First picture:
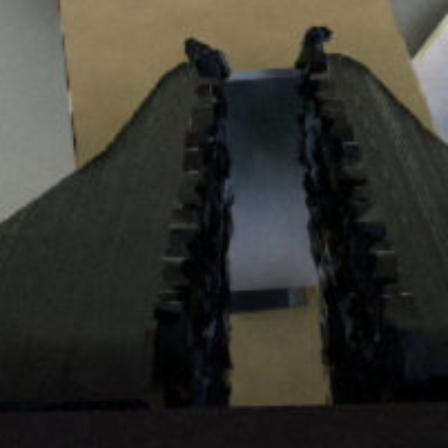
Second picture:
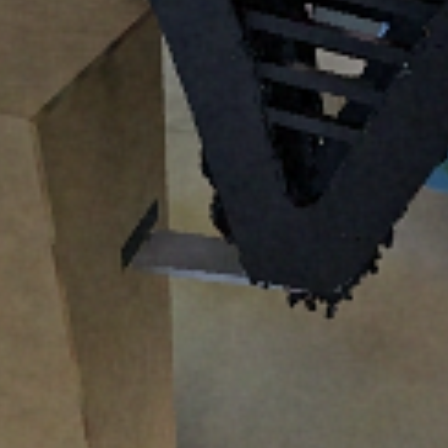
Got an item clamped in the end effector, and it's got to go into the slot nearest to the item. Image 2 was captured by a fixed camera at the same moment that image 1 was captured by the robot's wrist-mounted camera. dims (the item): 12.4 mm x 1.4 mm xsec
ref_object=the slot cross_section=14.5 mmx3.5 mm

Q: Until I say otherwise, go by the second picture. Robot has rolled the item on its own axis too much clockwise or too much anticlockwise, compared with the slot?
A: clockwise
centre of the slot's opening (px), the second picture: (140, 233)

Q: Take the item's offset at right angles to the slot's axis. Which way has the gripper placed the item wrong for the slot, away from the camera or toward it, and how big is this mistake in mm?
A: Toward the camera, 5 mm.
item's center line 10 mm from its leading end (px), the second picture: (202, 256)

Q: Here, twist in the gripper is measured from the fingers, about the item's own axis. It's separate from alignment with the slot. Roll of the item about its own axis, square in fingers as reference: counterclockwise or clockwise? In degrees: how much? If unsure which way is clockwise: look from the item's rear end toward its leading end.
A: 2° counterclockwise
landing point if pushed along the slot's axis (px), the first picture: (274, 301)
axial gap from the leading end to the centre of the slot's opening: 2 mm
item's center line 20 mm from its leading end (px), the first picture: (267, 154)
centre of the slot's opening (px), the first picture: (225, 302)
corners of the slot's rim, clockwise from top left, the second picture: (154, 202), (155, 221), (126, 265), (124, 246)
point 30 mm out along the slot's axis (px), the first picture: (209, 80)
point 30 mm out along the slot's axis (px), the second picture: (311, 275)
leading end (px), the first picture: (274, 284)
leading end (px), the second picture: (143, 249)
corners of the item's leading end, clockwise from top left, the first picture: (215, 283), (331, 275), (332, 286), (216, 293)

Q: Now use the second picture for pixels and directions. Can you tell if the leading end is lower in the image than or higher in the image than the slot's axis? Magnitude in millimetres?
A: 2 mm lower
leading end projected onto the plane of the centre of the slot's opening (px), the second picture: (129, 245)

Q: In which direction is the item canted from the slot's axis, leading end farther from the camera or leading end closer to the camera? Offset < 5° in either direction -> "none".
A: none

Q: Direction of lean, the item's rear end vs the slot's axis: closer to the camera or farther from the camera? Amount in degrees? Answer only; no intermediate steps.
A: 3° closer
